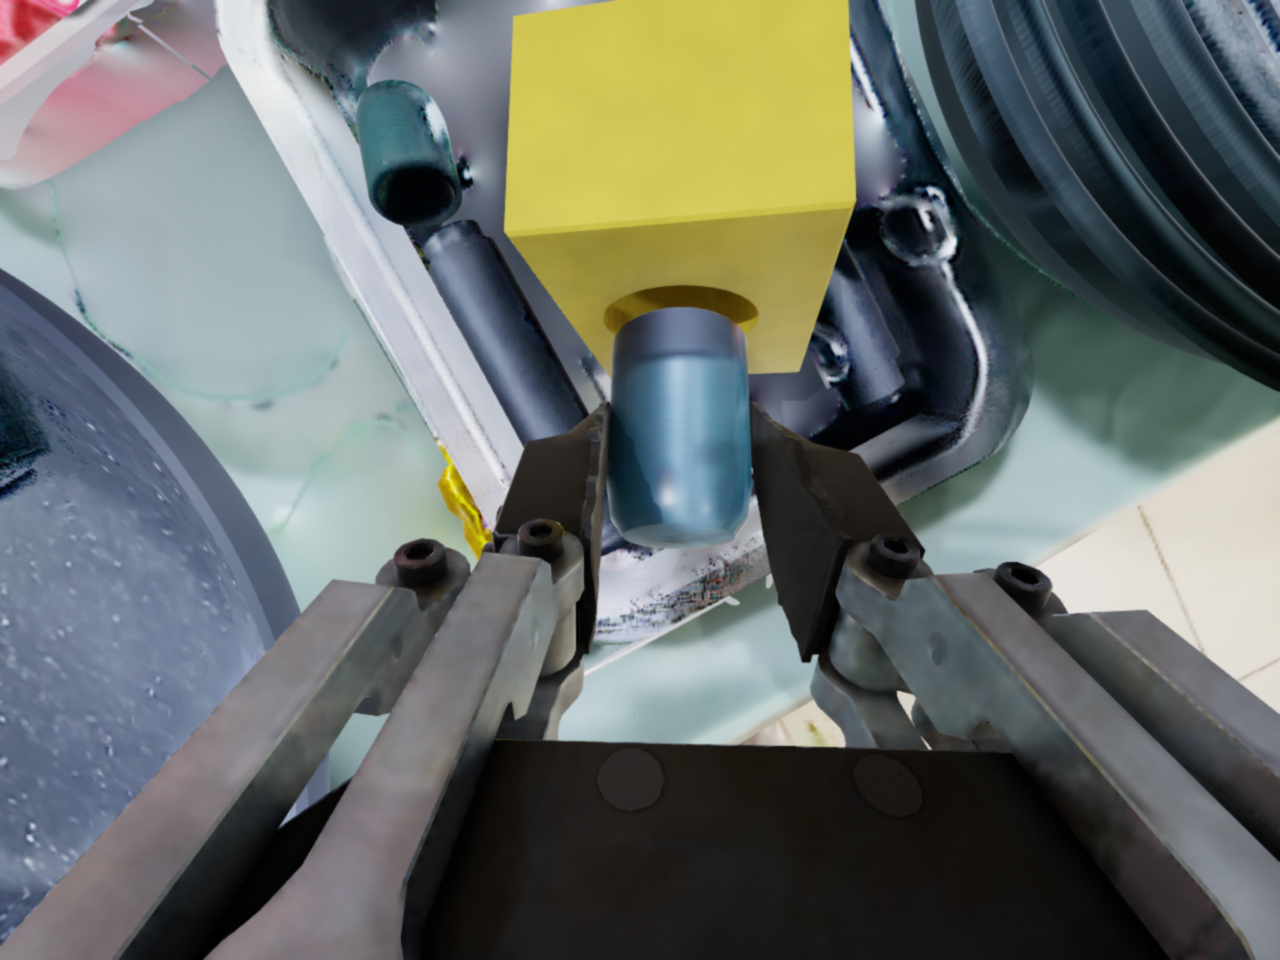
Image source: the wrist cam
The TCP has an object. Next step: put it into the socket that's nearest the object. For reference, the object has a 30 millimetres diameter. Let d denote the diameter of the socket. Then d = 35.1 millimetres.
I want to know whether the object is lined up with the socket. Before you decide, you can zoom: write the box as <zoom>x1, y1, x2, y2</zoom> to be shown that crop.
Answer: <zoom>490, 170, 910, 590</zoom>
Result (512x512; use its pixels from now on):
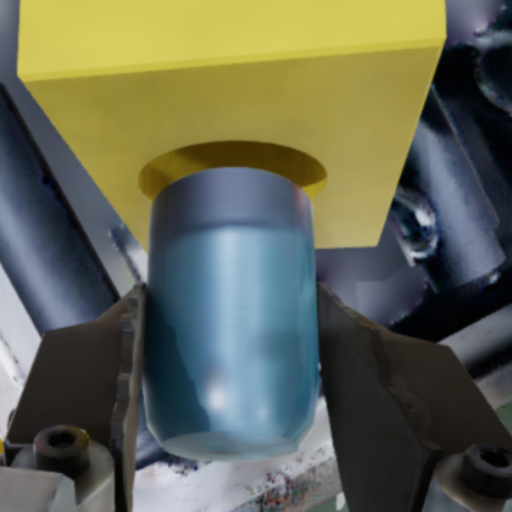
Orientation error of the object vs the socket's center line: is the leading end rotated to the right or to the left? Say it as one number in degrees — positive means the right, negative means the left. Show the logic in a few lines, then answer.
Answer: Leading end at [230, 213]
30 mm back along its center line: [230, 366]
If it were straight, that would be at [230, 373]
The difference has a component of 0.2 px to the left
At about 5.69 px/mm, that's 0.2 / 5.69 = 0.0 mm
Its rear end leans asin(0.0 / 30) = 0° that way
Answer: 0
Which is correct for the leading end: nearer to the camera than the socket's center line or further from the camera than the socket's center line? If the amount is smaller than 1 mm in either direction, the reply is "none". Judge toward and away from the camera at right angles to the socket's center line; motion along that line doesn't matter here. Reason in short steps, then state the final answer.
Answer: Leading end at [230, 213], socket at [231, 184]
Gap along the axis ≈ 5.8 mm
Pushed straight in, it lands at [230, 183]
Its miss has a component of 0.5 px nearer to the camera
Scale that way ≈ 2.15 px/mm
Offset = 0.5 / 2.15 = 0.2 mm
Answer: none
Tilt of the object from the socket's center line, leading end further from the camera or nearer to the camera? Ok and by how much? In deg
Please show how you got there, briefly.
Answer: If it were straight, the object would be seen about 69° from end-on
It's seen about 58° from end-on
Its rear end leans 69 - 58 = 11° nearer to the camera, so its leading end points further from the camera
Answer: further, 11 degrees
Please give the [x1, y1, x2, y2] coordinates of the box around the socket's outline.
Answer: [138, 140, 327, 217]
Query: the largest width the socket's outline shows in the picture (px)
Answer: 189 px
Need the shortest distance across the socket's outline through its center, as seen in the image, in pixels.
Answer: 77 px
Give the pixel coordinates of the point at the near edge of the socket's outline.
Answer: [231, 140]
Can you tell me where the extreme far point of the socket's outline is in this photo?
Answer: [231, 217]
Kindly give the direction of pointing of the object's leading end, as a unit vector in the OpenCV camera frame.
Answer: [0.03, -0.95, 0.32]
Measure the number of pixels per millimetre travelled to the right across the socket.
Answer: 5.4
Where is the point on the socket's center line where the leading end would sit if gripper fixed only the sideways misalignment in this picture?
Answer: [231, 214]
